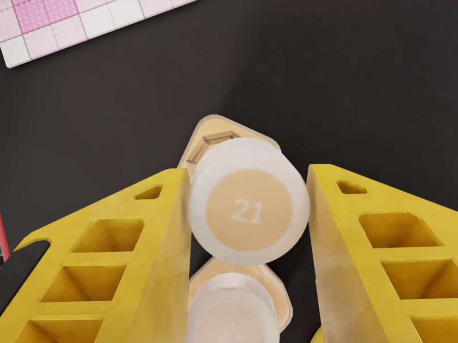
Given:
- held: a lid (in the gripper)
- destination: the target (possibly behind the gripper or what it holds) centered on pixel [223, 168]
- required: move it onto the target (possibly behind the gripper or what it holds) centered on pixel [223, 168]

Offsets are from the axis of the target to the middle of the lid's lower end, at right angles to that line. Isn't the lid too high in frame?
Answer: No

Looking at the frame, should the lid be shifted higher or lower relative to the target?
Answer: Higher

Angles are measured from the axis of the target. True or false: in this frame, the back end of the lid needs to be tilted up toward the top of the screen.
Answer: True

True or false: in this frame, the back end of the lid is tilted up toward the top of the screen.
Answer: False

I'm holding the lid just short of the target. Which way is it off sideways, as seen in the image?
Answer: Right.

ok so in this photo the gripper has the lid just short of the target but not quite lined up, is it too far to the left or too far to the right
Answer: too far to the right

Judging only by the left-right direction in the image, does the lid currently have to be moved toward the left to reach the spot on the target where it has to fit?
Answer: Yes

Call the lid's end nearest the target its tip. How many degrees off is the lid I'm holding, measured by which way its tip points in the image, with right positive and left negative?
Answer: -4°
